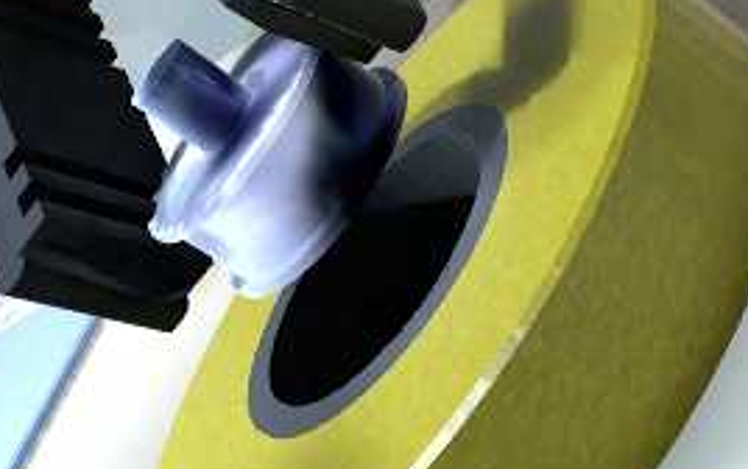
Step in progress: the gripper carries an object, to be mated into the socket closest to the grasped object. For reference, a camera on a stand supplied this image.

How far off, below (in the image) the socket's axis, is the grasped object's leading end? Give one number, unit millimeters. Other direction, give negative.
-3.2
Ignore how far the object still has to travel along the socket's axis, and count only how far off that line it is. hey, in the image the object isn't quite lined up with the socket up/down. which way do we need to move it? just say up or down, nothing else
down
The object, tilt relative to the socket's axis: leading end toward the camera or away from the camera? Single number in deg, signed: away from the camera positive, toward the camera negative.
1
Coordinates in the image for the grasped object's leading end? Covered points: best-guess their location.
[319, 184]
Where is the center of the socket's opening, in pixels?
[369, 267]
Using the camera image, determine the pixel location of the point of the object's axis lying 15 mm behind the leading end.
[161, 78]
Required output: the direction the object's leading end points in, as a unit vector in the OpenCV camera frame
[0.78, 0.52, 0.34]
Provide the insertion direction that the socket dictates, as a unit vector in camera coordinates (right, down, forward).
[0.78, 0.53, 0.32]
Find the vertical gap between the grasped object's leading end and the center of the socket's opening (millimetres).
7.1 mm
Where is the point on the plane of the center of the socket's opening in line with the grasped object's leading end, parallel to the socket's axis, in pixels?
[390, 233]
